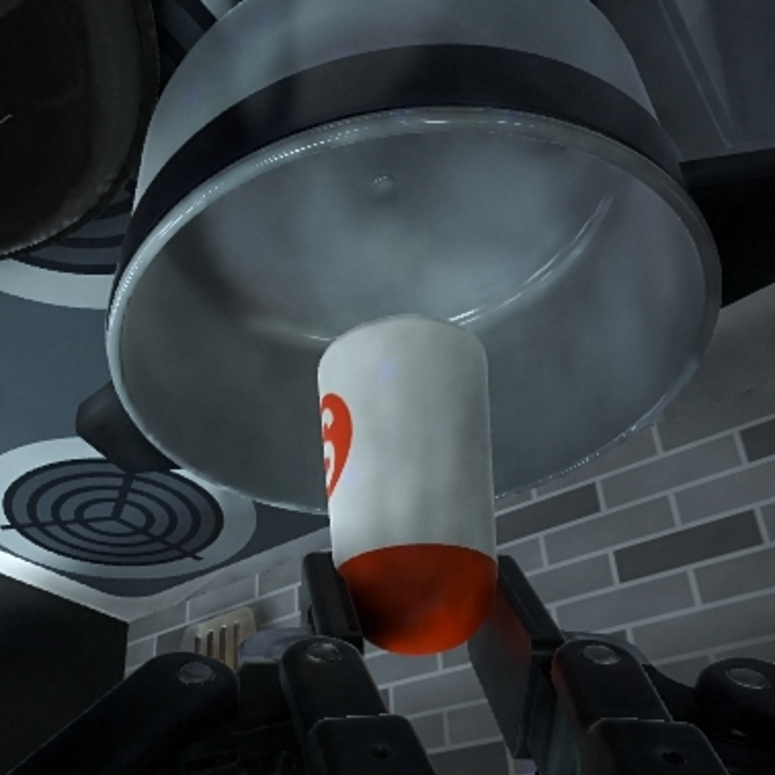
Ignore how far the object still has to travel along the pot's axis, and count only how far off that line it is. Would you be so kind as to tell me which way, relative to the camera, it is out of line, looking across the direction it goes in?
Toward the camera
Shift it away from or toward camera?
Away
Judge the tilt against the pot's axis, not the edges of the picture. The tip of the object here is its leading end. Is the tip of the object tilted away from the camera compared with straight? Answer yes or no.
no
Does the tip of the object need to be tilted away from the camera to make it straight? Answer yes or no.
yes
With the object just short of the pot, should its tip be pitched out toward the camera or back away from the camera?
Back away from the camera
